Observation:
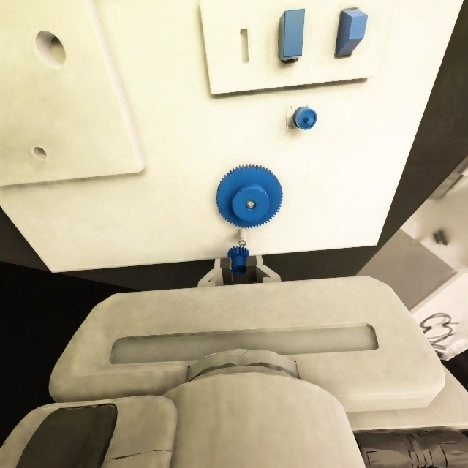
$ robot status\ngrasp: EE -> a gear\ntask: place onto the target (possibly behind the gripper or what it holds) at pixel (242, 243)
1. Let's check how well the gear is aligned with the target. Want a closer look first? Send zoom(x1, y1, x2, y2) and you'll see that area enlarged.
zoom(180, 180, 280, 280)
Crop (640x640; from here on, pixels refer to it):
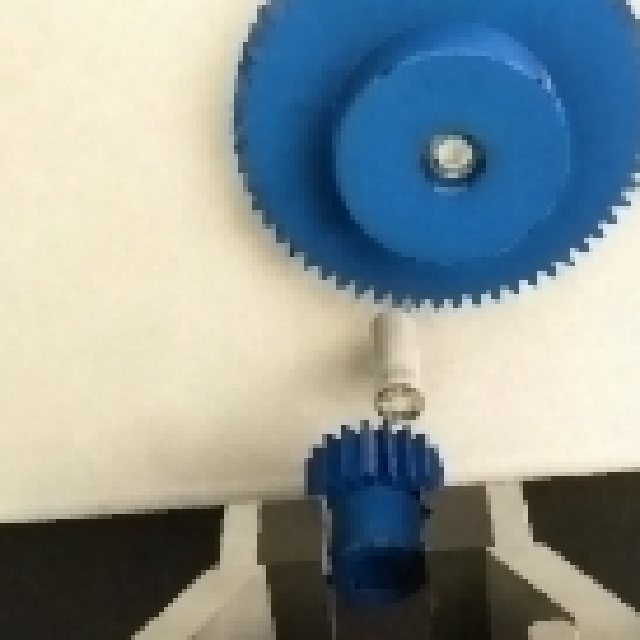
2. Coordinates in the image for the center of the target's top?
(399, 405)
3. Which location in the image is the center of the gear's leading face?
(373, 468)
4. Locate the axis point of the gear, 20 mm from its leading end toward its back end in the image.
(378, 570)
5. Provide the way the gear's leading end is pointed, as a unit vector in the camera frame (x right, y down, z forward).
[-0.03, -0.68, 0.73]
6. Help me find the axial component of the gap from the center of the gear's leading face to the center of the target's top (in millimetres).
4 mm
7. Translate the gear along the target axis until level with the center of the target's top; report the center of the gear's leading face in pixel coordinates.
(372, 453)
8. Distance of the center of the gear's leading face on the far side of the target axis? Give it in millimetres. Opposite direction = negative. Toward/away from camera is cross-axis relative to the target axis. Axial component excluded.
+9
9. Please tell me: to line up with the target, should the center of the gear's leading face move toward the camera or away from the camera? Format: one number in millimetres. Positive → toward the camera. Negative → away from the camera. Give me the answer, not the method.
+9
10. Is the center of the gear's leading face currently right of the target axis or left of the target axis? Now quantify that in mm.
Left, 5 mm
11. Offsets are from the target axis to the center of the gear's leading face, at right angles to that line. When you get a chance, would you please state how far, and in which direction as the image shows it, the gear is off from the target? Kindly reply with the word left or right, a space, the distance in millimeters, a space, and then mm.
left 5 mm
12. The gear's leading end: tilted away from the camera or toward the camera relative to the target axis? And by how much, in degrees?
Toward, 9°
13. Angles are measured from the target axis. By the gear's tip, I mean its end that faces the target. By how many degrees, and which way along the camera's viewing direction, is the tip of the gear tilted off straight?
9° toward the camera
